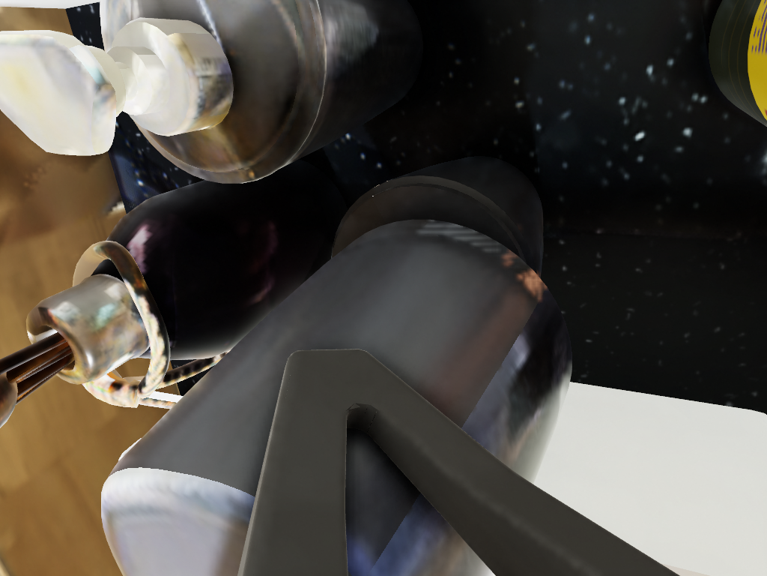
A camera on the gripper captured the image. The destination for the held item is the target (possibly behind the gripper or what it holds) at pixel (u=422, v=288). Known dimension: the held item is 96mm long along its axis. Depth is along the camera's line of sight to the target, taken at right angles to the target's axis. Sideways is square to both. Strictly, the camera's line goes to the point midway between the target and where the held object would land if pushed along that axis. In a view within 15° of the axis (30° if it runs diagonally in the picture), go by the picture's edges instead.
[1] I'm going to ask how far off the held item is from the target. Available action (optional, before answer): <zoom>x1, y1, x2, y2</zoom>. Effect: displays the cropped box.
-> <zoom>210, 100, 670, 560</zoom>
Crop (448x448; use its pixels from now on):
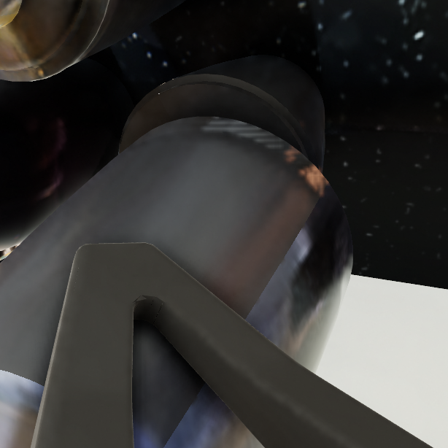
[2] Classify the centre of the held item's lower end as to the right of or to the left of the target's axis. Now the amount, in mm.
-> 14.5 mm right
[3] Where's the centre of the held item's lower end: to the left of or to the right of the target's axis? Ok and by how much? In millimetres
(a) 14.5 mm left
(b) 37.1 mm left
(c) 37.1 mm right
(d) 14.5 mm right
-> d
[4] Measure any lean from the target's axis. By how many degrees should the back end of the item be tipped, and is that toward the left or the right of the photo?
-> 2°, toward the right.
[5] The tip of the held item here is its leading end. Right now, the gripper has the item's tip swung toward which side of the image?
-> Right
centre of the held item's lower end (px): x=217, y=240
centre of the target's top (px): x=207, y=183
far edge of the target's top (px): x=163, y=248
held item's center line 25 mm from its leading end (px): x=187, y=282
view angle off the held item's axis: 37°
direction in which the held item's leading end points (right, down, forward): [0.43, -0.39, 0.82]
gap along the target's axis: 25.9 mm
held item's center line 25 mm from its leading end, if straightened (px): x=190, y=283
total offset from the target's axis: 14.5 mm
